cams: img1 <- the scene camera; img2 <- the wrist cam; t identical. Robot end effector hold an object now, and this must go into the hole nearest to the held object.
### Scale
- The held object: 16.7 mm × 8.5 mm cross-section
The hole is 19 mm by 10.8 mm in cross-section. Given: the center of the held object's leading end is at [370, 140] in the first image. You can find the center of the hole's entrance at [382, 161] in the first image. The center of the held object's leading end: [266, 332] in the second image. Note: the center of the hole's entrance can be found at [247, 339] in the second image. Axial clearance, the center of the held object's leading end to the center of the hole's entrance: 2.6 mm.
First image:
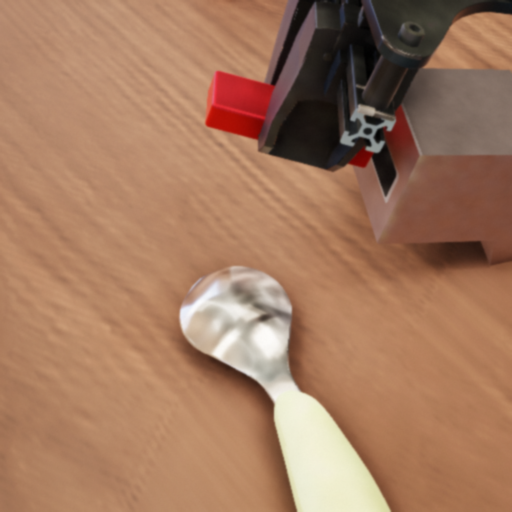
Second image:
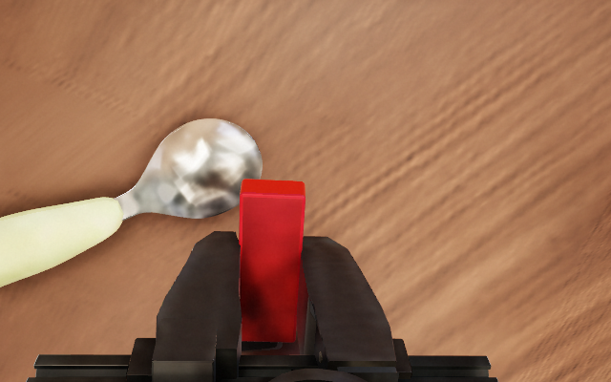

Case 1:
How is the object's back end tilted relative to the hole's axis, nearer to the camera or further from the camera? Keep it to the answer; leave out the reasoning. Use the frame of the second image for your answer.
nearer
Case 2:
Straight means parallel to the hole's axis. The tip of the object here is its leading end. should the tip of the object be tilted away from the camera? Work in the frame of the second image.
no
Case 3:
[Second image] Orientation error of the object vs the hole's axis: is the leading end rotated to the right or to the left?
left
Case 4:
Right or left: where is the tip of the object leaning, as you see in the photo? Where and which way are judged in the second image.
left
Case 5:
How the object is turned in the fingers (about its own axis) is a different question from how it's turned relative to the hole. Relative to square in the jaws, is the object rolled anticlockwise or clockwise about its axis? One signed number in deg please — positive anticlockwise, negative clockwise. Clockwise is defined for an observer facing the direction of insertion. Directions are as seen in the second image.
-2
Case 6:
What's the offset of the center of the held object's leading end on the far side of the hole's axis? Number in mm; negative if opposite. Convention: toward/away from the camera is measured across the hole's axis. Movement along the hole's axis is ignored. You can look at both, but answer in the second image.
-3.4
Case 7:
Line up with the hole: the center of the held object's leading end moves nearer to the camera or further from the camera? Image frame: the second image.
further
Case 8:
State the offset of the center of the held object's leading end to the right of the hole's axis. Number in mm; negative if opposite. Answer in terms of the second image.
6.0
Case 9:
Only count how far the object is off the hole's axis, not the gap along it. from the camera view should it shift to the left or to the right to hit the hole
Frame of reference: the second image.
to the left
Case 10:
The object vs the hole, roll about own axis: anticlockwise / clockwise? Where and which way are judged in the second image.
anticlockwise
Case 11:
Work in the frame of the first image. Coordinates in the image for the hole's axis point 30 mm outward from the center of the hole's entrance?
[284, 162]
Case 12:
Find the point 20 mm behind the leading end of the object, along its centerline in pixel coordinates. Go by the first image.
[305, 123]
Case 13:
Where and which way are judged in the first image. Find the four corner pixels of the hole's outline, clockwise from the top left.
[379, 124], [397, 174], [385, 198], [369, 149]
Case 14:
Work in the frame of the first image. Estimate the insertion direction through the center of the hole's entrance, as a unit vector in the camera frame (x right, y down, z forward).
[0.96, -0.03, 0.27]
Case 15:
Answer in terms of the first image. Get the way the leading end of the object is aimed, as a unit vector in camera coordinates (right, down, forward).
[0.95, 0.23, 0.21]
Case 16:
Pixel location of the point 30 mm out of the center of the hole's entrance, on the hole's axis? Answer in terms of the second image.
[224, 251]
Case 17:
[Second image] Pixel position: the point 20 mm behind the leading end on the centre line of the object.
[269, 278]
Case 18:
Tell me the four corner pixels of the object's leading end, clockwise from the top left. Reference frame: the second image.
[239, 322], [295, 323], [295, 344], [237, 342]
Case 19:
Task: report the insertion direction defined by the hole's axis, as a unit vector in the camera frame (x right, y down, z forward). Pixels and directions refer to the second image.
[0.17, 0.91, 0.37]
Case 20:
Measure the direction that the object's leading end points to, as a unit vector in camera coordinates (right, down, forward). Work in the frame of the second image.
[-0.07, 0.87, 0.49]
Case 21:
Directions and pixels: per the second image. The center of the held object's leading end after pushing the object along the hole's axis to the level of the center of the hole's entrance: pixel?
[268, 340]
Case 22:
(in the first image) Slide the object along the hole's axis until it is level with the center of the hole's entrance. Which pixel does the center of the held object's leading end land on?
[378, 140]
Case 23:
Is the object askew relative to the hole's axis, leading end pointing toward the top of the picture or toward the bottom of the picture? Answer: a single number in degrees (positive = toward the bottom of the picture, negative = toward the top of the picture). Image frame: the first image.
15
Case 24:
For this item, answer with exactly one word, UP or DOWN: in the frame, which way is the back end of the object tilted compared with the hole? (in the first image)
UP
